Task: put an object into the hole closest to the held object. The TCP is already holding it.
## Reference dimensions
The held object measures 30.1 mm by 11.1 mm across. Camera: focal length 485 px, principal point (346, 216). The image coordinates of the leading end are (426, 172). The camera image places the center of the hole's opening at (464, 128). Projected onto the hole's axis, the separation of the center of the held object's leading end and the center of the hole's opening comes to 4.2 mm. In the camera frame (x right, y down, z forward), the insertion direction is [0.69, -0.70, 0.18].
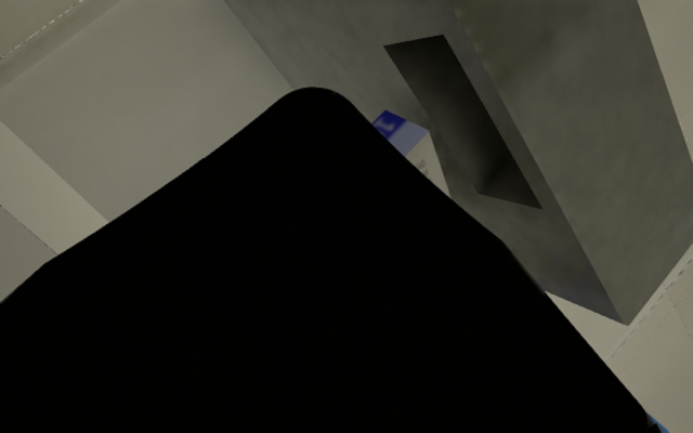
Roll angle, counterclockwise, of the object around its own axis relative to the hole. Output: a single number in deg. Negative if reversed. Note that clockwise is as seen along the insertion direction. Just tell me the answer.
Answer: -23
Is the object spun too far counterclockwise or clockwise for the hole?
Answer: Clockwise
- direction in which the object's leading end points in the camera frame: [0.69, -0.70, 0.18]
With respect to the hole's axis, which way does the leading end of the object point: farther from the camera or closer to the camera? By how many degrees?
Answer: 0°
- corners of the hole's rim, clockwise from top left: (382, 45), (443, 34), (543, 209), (478, 193)
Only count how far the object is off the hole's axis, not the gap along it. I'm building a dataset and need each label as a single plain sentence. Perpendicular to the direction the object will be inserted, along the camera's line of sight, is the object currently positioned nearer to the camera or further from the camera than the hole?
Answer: It is positioned further from the camera.
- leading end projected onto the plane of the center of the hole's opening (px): (440, 157)
